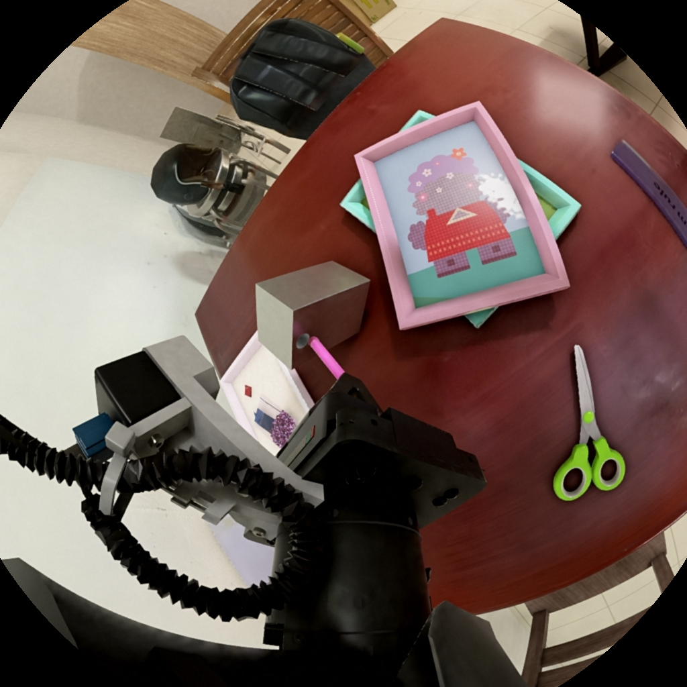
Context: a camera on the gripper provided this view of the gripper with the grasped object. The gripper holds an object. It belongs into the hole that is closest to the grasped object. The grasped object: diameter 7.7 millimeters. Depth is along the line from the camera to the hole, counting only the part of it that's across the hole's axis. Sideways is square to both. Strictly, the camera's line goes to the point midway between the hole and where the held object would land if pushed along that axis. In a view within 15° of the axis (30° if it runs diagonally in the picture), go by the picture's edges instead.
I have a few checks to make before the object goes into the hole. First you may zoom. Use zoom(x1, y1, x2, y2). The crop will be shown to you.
zoom(270, 280, 370, 380)
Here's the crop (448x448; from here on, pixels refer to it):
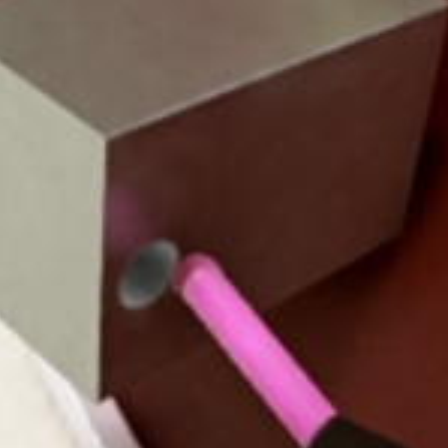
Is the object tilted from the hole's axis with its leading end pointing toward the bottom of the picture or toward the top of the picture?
up
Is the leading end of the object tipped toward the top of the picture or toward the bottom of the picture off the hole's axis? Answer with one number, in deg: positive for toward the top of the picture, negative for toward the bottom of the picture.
12
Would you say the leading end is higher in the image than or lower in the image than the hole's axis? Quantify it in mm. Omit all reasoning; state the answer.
5.0 mm higher
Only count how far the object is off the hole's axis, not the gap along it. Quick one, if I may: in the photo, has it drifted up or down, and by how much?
Up, 5.0 mm
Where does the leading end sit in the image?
x=189, y=268
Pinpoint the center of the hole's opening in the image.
x=149, y=275
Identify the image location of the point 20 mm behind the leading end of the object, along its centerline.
x=256, y=351
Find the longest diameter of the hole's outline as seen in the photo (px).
76
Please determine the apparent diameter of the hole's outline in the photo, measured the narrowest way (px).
43
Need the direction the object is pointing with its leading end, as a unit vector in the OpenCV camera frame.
[-0.59, -0.67, 0.46]
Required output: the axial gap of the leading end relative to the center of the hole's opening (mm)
6.6
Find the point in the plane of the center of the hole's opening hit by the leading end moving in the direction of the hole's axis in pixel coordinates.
x=163, y=248
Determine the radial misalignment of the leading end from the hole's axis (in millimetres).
5.2
